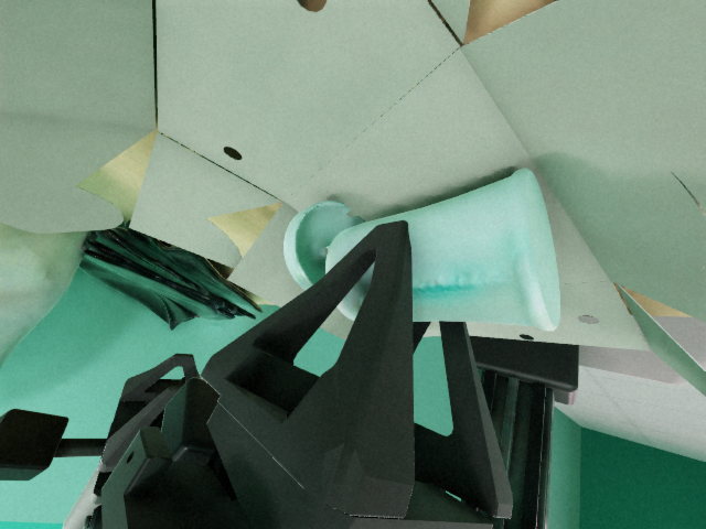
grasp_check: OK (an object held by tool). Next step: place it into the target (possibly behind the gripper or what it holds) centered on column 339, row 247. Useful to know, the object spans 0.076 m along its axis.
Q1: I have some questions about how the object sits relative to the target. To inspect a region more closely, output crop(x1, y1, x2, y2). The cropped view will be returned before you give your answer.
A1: crop(210, 99, 640, 529)
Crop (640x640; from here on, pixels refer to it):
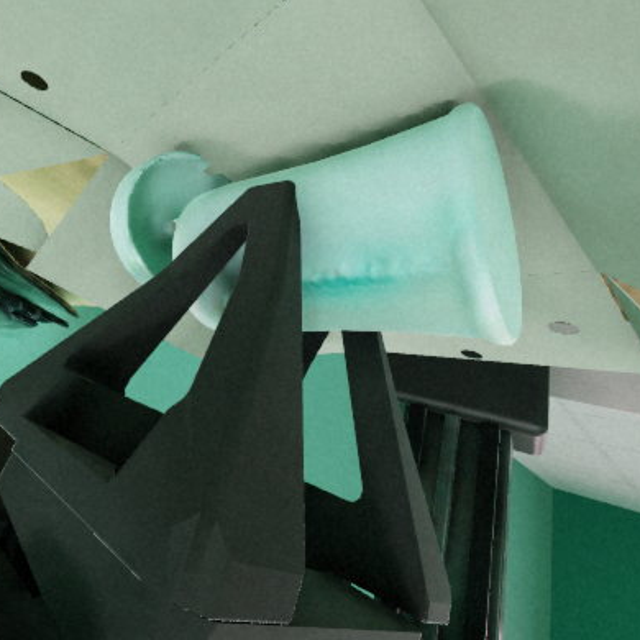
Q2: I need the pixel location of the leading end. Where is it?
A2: (224, 260)
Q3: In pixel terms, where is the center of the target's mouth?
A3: (192, 221)
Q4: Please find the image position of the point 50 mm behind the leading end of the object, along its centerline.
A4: (373, 239)
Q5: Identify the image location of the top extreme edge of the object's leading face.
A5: (209, 191)
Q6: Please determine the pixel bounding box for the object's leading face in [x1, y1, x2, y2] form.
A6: [172, 191, 265, 331]
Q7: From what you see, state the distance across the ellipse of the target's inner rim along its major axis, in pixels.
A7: 137 px
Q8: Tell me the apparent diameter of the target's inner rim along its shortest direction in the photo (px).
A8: 113 px
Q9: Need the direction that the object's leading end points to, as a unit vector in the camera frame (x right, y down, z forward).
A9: [-0.73, 0.13, 0.67]
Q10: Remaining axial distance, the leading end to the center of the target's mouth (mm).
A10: 10 mm
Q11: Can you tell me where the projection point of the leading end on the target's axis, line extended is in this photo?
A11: (208, 215)
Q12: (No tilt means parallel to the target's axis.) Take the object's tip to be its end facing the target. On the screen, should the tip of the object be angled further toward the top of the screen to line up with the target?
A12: No
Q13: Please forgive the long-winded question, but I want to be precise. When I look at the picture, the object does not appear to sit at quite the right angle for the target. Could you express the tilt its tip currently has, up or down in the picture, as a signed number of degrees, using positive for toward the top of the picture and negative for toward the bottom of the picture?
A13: +2°
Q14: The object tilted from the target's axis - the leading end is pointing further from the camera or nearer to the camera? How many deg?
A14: Nearer, 11°
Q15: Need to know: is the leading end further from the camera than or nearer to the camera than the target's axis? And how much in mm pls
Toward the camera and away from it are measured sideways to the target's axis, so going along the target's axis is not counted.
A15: Further, 2 mm
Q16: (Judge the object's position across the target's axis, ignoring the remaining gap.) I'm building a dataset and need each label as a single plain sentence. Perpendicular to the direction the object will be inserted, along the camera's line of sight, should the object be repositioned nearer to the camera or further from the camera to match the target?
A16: It should be repositioned nearer to the camera.
